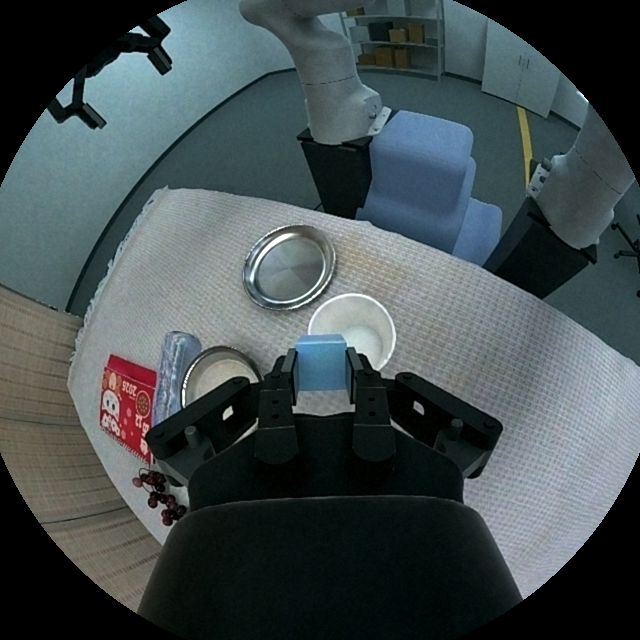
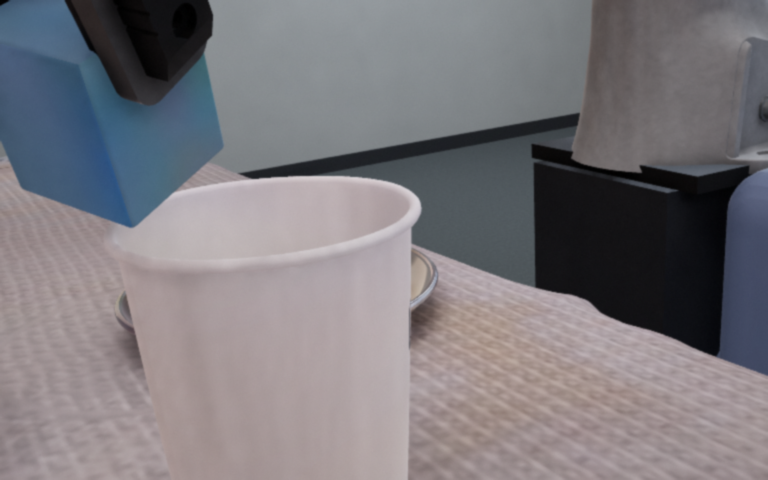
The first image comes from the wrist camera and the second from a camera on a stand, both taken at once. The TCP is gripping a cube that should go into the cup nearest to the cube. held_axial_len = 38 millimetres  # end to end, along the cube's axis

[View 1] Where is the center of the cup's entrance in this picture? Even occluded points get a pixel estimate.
(350, 335)
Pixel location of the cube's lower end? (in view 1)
(321, 354)
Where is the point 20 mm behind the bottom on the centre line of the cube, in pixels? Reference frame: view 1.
(321, 360)
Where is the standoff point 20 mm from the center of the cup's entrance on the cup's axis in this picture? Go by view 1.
(347, 329)
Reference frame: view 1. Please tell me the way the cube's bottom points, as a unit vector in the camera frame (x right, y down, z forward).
[0.00, -0.08, 1.00]
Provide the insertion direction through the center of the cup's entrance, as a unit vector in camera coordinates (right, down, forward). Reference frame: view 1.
[0.23, 0.28, 0.93]
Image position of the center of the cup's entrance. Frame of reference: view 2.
(259, 216)
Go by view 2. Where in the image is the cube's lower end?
(125, 169)
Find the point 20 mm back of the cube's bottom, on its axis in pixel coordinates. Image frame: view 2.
(101, 91)
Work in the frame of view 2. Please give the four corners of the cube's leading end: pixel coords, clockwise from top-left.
(19, 191), (119, 116), (227, 148), (133, 232)
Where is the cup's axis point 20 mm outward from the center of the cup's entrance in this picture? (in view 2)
(249, 130)
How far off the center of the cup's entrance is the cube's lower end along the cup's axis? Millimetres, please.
14.1 mm
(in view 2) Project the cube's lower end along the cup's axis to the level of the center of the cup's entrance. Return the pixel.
(135, 229)
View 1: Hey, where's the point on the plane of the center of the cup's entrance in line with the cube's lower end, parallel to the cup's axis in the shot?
(325, 356)
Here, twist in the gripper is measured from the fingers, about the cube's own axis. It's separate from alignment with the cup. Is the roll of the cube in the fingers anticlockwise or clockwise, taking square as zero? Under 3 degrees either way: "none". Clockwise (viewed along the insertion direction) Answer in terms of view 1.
none
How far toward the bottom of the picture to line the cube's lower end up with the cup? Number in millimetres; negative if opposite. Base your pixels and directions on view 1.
-17.6
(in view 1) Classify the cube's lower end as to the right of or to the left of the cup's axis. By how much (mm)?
21.8 mm left
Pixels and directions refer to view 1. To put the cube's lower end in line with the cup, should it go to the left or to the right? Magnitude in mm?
21.8 mm right
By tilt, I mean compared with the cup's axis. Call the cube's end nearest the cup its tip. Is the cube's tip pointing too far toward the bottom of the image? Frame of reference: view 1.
No
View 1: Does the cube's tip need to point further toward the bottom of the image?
Yes
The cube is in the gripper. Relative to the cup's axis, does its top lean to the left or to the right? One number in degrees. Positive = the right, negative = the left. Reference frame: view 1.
13
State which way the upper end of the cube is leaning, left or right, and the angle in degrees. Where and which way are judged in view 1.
Right, 13 degrees
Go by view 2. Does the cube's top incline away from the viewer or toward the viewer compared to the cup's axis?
Toward
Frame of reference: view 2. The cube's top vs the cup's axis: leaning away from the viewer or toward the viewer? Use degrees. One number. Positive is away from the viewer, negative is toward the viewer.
-25
